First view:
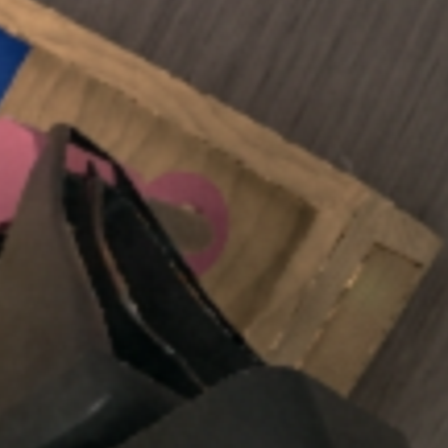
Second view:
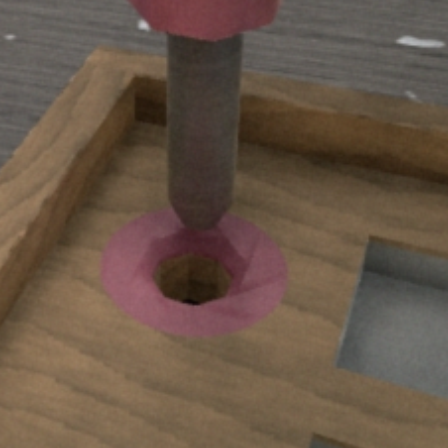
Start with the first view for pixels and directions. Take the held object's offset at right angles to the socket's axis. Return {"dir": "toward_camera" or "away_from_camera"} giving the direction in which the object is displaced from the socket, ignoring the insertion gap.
{"dir": "toward_camera"}
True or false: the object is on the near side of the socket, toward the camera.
True
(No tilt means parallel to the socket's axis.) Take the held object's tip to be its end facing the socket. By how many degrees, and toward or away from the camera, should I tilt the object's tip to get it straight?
5 degrees, away from the camera.
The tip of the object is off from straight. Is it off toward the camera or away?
toward
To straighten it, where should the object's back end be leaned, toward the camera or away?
It should be leaned toward the camera.
